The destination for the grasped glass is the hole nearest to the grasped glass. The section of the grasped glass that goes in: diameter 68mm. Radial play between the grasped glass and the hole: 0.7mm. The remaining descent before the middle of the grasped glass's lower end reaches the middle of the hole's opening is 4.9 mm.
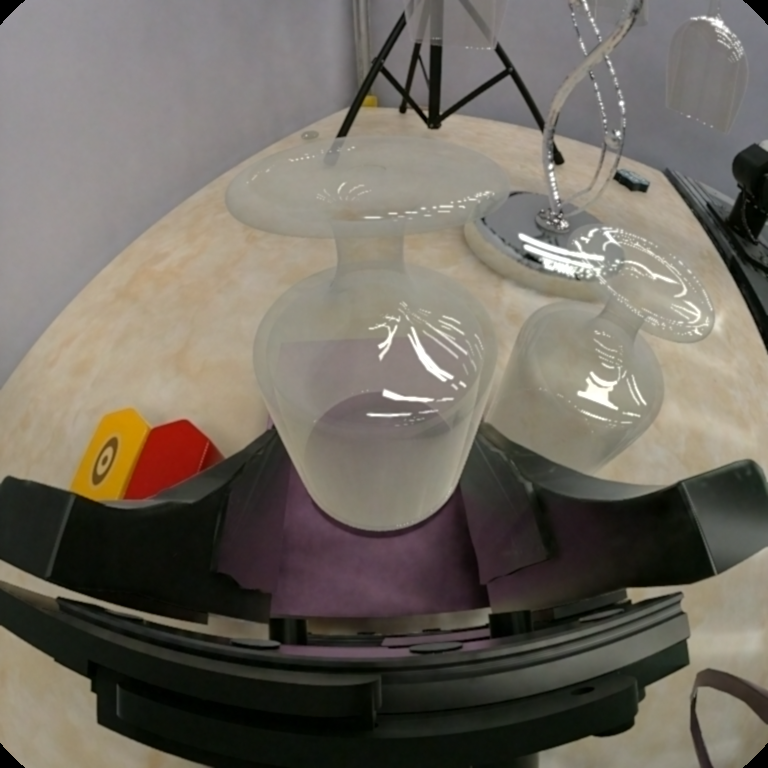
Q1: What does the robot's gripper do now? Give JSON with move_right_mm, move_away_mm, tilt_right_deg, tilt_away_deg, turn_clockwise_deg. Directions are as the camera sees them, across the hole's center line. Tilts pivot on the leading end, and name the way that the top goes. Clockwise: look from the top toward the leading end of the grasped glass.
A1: {"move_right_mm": -0.6, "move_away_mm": -0.7, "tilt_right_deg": 0, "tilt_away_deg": -4, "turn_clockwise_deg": 0}

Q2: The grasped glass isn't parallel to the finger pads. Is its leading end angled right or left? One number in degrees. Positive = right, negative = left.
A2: -0.6
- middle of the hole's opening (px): (379,458)
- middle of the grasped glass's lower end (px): (380,452)
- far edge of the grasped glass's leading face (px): (376,389)
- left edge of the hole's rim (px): (299,463)
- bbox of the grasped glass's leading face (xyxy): [300, 389, 461, 530]
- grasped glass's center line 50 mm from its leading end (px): (376,373)
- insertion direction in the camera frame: [0.02, 0.58, 0.81]
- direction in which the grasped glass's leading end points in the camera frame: [0.02, 0.64, 0.77]
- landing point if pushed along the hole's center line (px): (380,457)
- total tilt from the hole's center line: 4.0°
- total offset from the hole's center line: 1 mm
